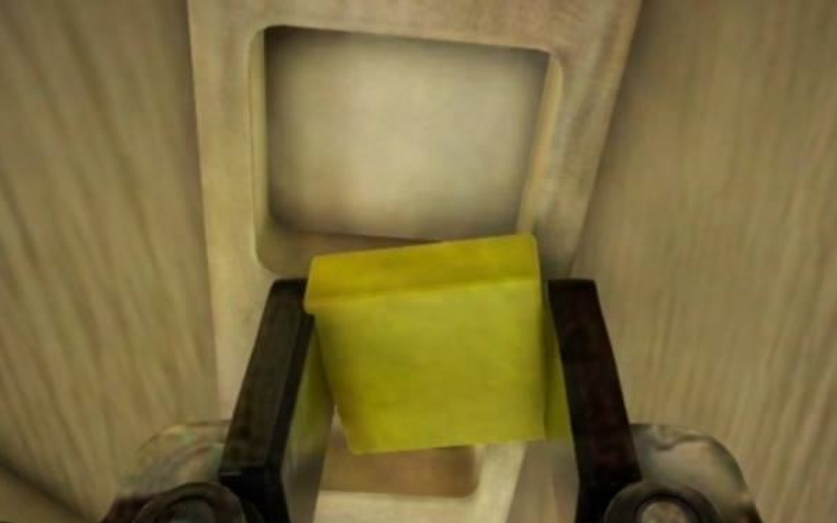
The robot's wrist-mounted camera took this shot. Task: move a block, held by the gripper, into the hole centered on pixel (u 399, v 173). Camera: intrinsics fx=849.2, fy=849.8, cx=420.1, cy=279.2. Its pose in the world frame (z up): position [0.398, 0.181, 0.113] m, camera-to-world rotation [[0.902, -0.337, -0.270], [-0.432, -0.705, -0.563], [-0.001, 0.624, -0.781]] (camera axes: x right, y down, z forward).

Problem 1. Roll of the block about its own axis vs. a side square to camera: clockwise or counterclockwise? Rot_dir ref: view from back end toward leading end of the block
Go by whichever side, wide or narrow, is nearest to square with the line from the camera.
counterclockwise
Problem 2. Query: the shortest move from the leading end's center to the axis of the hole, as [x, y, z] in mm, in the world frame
[5.6, 24.3, 0.0]
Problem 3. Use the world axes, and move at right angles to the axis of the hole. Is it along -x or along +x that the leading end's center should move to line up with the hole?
+x
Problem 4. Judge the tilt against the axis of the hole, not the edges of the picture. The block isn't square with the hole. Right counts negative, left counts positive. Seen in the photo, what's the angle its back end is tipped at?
1.7°
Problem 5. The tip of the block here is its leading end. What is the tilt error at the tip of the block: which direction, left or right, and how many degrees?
Right, 1.7°
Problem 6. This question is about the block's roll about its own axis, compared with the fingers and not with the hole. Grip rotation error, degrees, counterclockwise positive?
+6.6°
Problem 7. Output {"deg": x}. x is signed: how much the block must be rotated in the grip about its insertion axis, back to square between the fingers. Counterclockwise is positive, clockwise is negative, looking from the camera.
{"deg": -6.6}
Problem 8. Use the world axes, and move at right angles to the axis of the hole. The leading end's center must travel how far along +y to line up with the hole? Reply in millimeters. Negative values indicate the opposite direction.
+24
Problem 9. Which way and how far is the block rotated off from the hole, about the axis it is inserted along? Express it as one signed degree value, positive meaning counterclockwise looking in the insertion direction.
+14.7°
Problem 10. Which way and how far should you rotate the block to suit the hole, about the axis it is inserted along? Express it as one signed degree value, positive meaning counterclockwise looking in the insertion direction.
-14.7°
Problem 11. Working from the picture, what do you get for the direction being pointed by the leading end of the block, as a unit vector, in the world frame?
[0.03, -0.01, -1.00]
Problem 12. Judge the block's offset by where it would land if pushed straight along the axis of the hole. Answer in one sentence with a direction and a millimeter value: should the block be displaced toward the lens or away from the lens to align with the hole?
It should be displaced 24 mm toward the lens.
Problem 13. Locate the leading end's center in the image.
[437, 325]
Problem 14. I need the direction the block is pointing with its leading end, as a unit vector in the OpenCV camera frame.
[0.03, -0.63, 0.78]
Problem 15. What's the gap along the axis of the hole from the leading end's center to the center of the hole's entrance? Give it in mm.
4 mm
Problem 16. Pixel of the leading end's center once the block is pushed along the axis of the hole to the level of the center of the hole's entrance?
[437, 309]
